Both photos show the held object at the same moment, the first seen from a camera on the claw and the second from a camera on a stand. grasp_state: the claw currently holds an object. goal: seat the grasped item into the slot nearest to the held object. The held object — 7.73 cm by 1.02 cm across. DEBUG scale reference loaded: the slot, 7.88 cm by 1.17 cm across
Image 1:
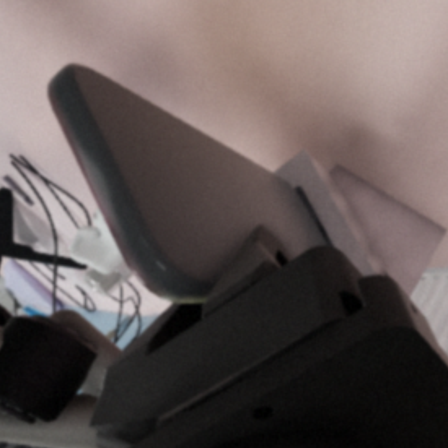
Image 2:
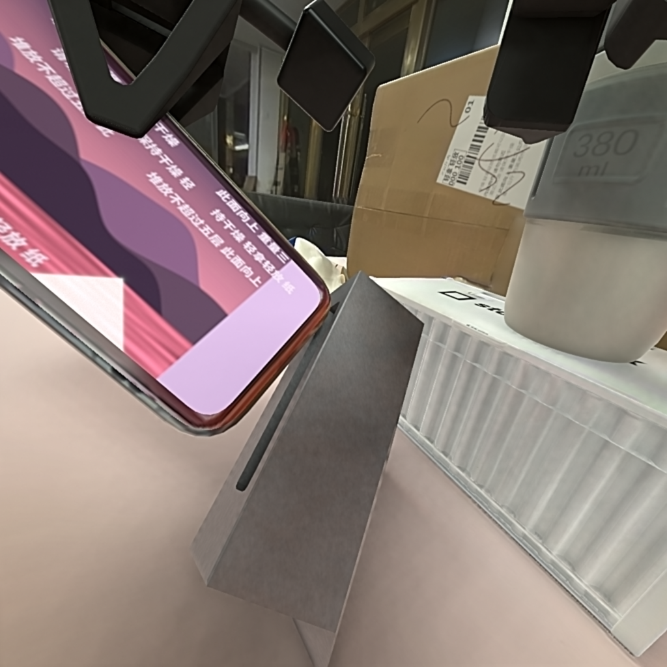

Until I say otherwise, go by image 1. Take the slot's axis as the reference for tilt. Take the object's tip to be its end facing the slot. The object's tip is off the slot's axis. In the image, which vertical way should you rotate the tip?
Down
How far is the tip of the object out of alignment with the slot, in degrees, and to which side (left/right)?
4.5 degrees, left
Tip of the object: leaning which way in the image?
Left
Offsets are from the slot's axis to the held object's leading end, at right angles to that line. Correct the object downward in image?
No
